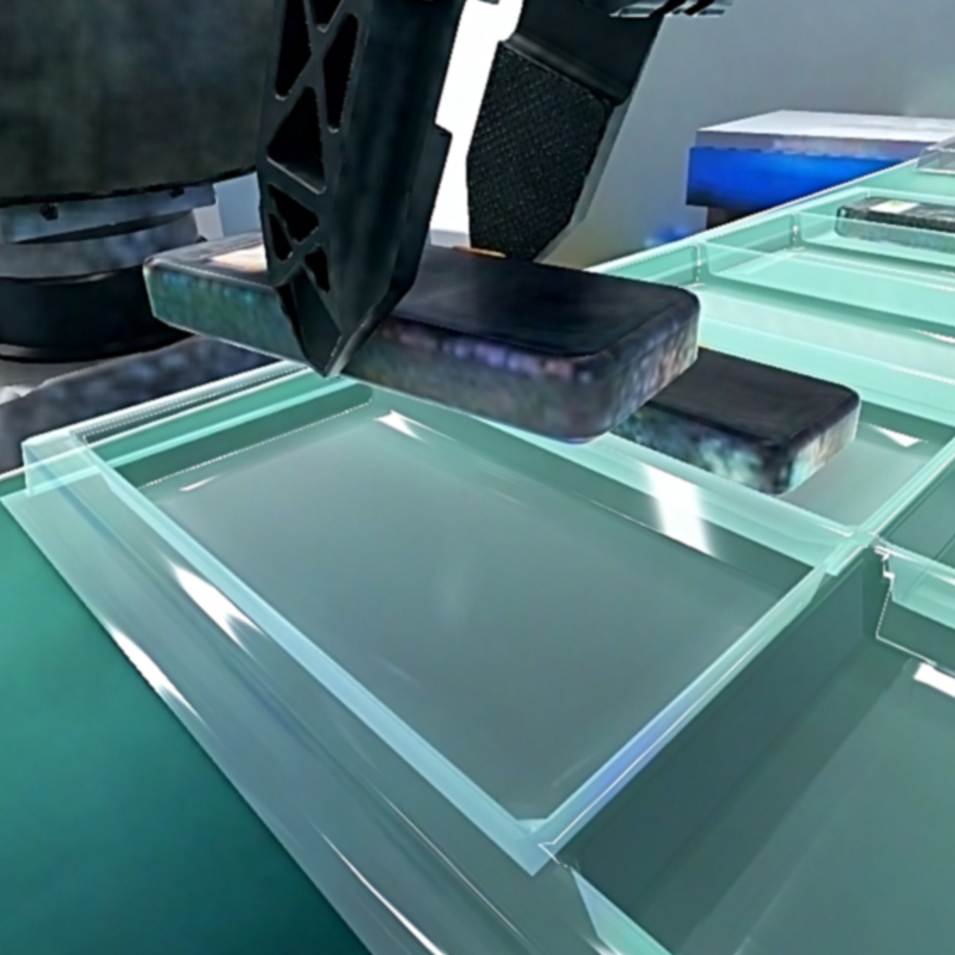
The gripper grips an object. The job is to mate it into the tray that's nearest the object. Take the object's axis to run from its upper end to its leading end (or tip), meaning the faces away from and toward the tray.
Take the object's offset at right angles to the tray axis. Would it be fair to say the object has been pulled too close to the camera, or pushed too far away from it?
pushed
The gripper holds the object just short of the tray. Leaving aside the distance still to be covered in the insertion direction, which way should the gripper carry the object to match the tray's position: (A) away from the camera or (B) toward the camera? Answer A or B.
B
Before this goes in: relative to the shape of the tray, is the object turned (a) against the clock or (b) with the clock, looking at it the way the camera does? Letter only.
a
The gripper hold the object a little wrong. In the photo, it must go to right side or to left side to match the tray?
Left side
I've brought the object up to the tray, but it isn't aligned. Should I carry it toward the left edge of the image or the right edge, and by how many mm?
The left edge, 0.7 mm
